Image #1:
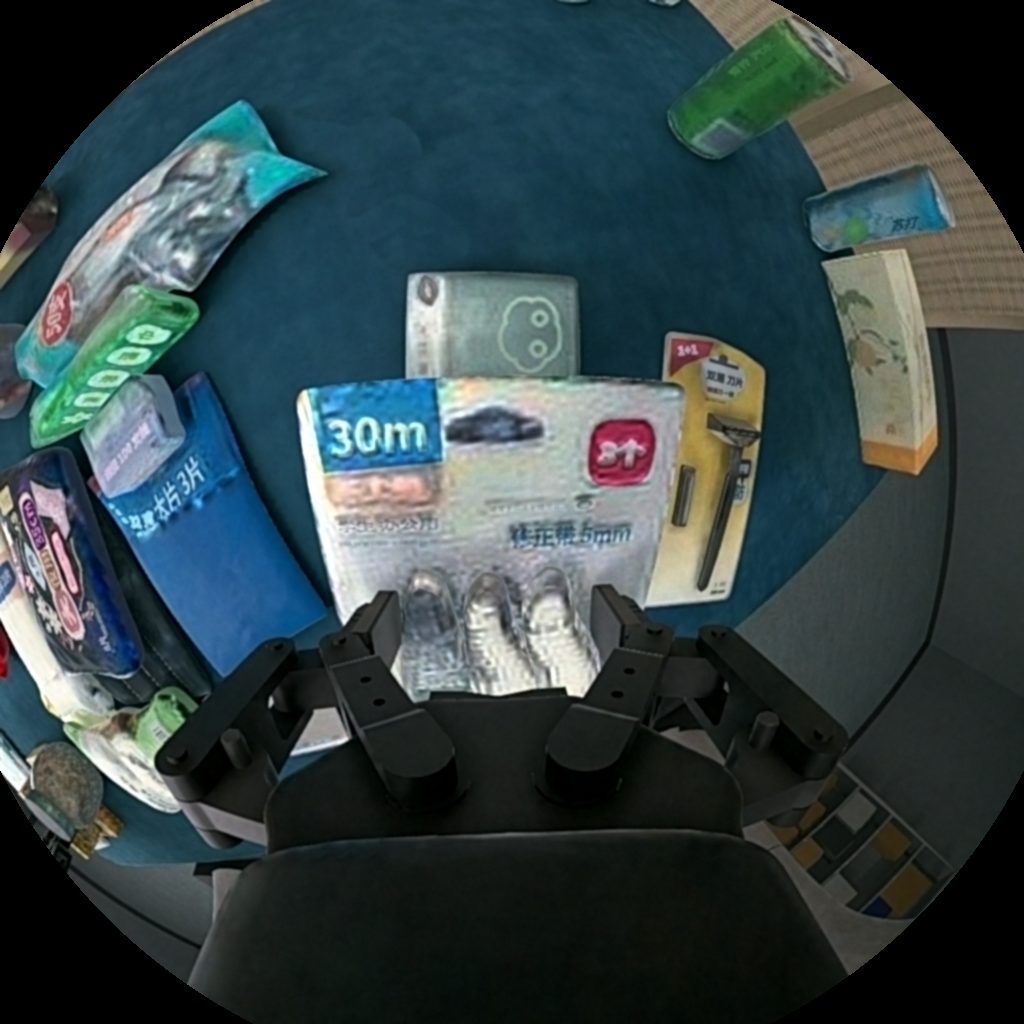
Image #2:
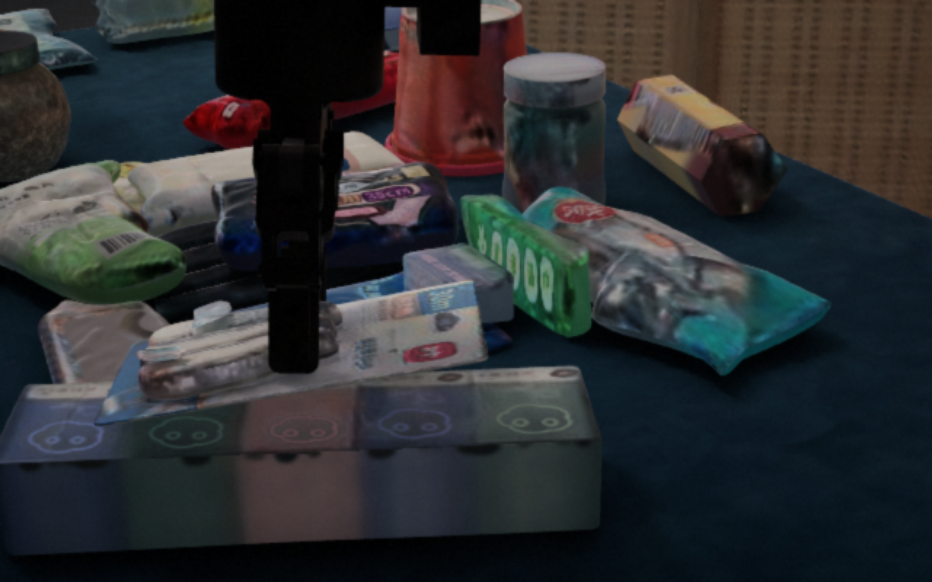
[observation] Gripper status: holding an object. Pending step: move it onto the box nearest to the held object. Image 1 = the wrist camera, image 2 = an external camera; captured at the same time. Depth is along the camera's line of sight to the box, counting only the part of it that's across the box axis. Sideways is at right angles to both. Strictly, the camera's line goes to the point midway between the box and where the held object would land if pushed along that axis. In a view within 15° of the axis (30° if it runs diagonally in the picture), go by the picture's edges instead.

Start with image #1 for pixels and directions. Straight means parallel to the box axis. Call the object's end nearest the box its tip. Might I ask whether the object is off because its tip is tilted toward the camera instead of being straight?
Yes
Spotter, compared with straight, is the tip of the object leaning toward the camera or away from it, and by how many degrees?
Toward the camera, 5°
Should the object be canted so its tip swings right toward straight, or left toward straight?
Left
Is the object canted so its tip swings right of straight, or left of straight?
Right
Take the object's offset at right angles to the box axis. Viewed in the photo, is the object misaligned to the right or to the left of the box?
Left
